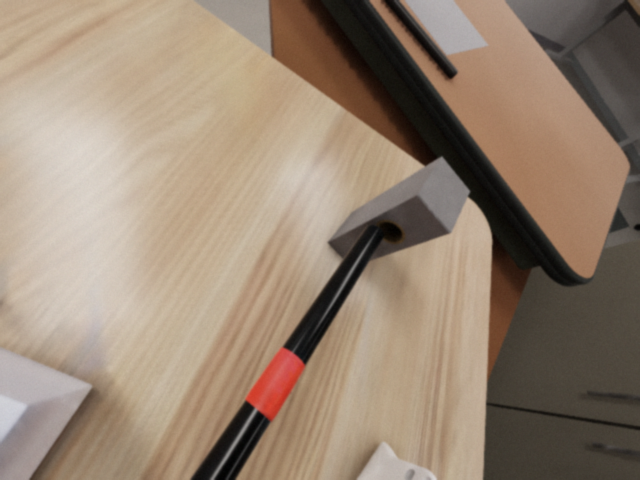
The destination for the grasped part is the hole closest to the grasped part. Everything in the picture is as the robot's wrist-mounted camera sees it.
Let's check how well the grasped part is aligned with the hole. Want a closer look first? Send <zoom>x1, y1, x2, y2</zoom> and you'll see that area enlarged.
<zoom>330, 190, 430, 290</zoom>
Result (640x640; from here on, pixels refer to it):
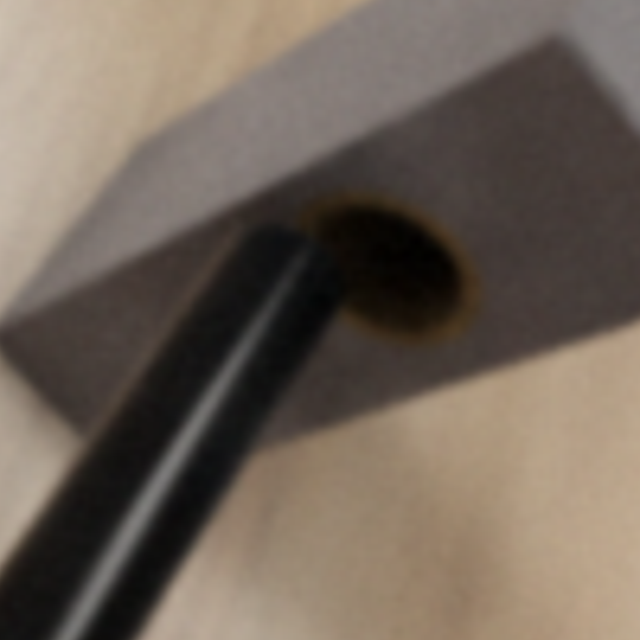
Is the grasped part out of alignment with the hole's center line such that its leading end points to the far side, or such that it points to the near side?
Far side
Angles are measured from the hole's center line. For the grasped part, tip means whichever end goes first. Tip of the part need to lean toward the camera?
Yes
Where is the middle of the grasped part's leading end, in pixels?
(287, 268)
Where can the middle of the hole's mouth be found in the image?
(383, 270)
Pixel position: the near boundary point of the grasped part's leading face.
(312, 228)
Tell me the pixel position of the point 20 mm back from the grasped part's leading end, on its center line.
(187, 421)
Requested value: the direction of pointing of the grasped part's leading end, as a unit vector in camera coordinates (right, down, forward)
[0.52, -0.63, 0.58]
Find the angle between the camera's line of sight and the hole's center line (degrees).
48
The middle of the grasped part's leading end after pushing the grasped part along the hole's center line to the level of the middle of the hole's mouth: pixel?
(315, 228)
